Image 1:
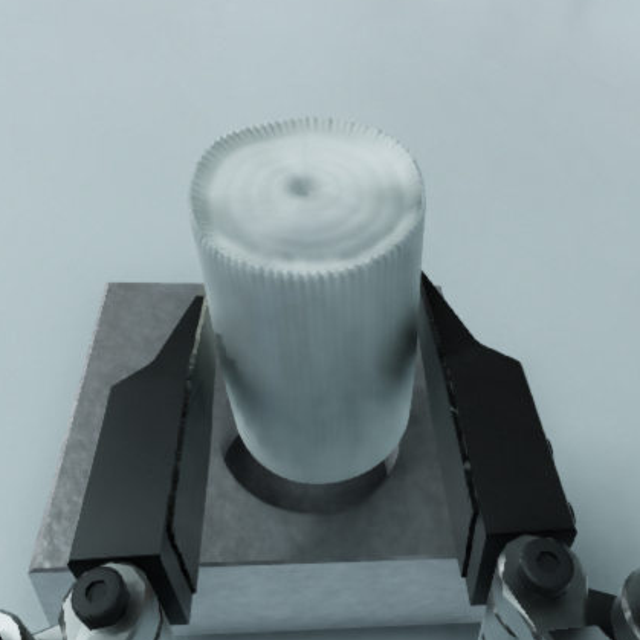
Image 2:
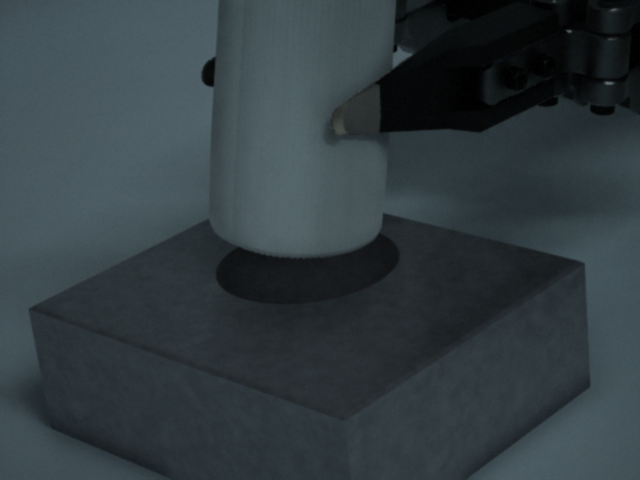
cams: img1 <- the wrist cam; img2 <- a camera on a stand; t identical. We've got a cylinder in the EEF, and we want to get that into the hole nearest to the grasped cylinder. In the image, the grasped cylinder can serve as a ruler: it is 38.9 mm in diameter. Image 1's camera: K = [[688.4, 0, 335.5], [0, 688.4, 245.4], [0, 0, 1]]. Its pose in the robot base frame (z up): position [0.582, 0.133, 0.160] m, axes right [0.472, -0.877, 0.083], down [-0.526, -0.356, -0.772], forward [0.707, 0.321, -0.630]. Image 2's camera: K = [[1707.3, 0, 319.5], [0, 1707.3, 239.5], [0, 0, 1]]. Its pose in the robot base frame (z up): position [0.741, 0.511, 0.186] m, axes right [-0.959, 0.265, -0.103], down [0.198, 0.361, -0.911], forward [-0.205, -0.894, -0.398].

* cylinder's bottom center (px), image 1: (322, 403)
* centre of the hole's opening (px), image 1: (309, 427)
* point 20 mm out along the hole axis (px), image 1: (315, 368)
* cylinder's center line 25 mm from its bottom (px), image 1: (316, 334)
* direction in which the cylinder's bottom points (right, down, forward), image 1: [0.03, 0.69, 0.72]
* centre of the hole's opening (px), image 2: (307, 262)
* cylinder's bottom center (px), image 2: (295, 228)
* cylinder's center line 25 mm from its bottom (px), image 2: (301, 121)
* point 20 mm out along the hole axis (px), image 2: (297, 179)
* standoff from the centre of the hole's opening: 8 mm
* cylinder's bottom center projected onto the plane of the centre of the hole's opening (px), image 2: (299, 261)
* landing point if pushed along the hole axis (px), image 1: (319, 426)
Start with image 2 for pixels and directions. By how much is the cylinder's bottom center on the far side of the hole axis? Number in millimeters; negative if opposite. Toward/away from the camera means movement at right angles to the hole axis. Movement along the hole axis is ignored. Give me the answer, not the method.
1
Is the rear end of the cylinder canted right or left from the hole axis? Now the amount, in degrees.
9° right
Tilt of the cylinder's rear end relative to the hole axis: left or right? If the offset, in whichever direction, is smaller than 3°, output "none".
right
